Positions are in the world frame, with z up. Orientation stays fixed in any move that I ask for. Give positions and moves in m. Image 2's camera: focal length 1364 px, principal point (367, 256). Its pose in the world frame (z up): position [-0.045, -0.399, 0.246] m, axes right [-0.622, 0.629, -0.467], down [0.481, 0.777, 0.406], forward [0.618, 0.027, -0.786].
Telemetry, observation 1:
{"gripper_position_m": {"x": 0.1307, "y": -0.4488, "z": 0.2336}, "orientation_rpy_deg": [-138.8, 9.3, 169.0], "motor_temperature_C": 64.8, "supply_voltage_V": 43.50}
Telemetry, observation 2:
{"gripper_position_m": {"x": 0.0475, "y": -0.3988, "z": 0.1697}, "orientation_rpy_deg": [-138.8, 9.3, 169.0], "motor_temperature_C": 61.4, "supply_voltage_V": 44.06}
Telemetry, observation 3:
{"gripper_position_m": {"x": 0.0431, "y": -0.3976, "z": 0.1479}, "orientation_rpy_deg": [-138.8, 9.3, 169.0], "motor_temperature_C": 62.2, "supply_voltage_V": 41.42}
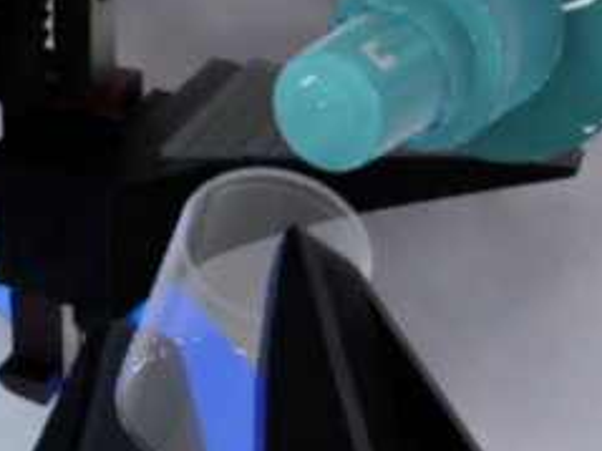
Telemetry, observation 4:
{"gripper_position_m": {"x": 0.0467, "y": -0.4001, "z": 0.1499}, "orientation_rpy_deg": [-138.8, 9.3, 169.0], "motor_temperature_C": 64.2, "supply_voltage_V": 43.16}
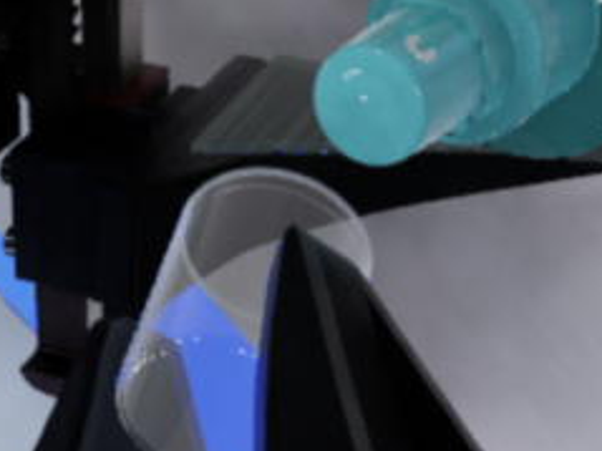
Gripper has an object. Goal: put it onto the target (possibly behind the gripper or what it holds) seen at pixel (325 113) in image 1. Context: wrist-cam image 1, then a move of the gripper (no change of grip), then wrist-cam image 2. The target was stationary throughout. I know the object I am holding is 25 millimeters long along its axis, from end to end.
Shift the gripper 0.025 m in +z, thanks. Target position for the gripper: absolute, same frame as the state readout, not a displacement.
{"x": 0.0467, "y": -0.4001, "z": 0.1749}

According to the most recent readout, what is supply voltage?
43.16 V
